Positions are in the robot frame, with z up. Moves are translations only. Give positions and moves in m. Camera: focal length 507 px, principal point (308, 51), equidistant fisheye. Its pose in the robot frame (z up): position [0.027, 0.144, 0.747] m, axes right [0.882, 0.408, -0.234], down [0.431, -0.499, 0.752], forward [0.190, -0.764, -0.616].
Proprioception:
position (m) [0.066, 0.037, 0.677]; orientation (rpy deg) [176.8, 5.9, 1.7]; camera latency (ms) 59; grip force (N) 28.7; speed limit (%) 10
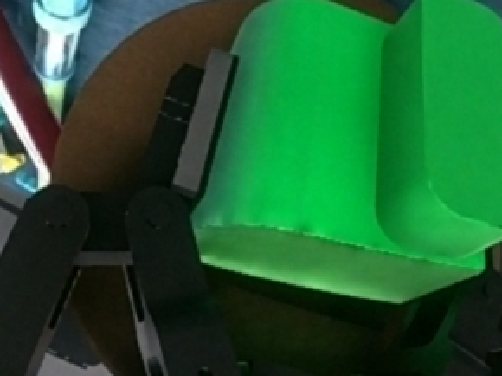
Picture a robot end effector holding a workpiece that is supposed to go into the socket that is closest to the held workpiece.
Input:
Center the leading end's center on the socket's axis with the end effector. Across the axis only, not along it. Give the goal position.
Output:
[0.072, 0.037, 0.680]
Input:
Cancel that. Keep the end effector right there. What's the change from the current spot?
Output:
[0.000, 0.000, 0.000]
